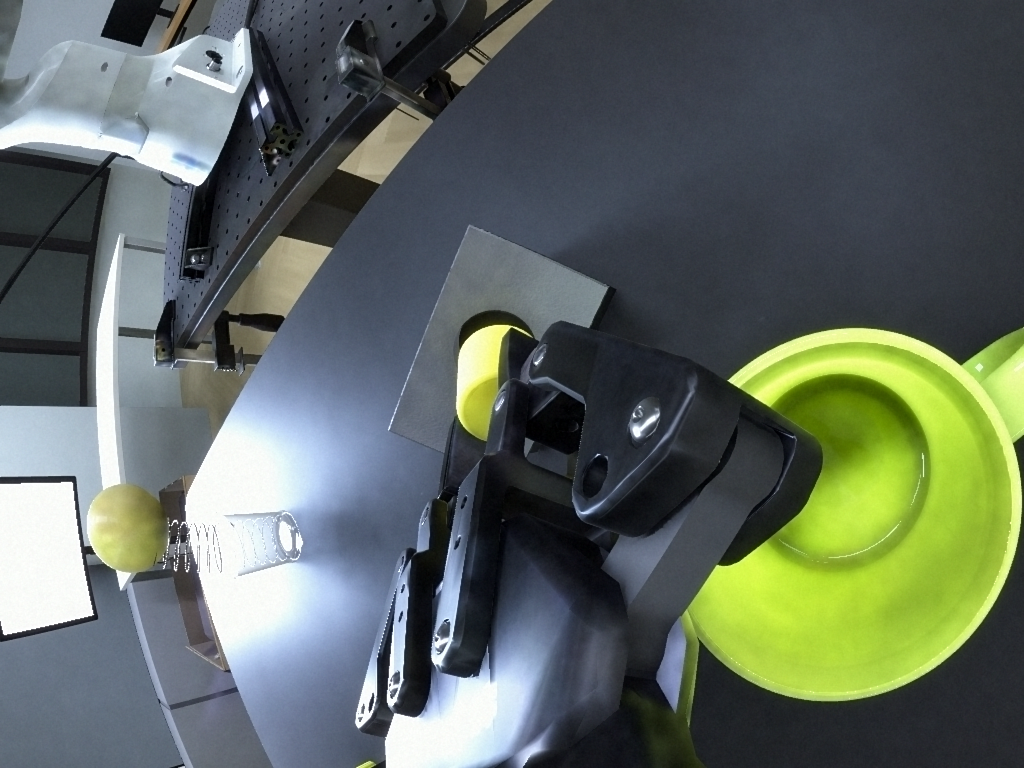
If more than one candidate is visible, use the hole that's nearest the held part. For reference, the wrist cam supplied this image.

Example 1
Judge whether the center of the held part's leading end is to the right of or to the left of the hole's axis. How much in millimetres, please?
2.3 mm right
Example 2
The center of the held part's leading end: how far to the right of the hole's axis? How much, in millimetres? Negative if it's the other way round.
2.3
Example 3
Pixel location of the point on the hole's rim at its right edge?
x=537, y=352
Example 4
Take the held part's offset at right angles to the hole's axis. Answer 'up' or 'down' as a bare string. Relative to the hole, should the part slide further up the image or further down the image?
up
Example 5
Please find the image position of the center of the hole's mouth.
x=495, y=351
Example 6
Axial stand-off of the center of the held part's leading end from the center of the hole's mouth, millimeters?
Can't tell exactly when looking along the axis: about 0 to 15 mm. A side view would settle it.
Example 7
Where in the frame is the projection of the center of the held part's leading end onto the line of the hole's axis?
x=493, y=356
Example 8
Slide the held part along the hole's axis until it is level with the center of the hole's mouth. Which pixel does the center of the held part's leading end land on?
x=501, y=356
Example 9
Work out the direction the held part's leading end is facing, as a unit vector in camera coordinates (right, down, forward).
[-0.06, -0.57, 0.82]
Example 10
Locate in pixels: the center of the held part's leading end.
x=500, y=361
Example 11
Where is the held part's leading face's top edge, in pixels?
x=500, y=324
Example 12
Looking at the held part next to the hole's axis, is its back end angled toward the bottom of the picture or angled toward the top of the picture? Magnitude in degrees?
18.1° down
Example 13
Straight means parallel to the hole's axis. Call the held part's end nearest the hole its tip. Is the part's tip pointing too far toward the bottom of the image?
No
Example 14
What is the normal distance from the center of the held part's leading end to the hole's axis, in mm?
3.0
